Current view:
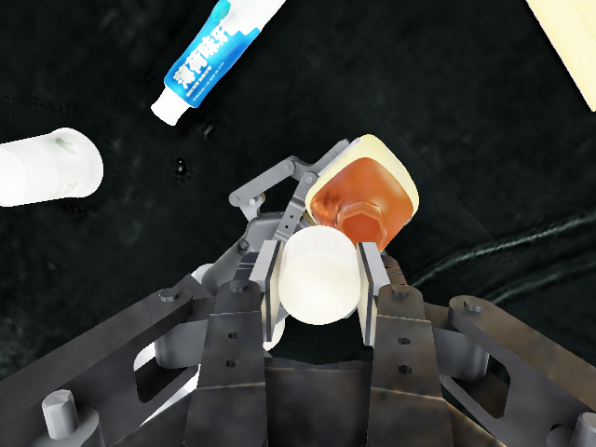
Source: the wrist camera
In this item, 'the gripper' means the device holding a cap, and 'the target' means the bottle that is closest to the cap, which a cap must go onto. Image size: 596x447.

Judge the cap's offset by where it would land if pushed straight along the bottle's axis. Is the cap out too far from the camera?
Yes
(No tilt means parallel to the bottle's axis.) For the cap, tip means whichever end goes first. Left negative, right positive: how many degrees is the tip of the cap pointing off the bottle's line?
-7.2°
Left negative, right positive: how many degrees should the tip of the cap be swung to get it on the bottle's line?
7.2°
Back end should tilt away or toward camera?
toward
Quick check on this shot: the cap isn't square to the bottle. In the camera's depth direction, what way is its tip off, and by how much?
Toward the camera, 4.0°
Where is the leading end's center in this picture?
x=320, y=259
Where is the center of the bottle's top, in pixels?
x=360, y=235
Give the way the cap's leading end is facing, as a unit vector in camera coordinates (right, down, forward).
[0.06, -0.36, 0.93]
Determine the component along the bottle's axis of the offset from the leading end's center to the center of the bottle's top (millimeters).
31
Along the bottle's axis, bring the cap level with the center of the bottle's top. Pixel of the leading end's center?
x=327, y=237
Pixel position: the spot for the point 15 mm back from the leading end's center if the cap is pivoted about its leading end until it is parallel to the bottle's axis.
x=315, y=273
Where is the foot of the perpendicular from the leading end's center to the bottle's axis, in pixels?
x=358, y=257
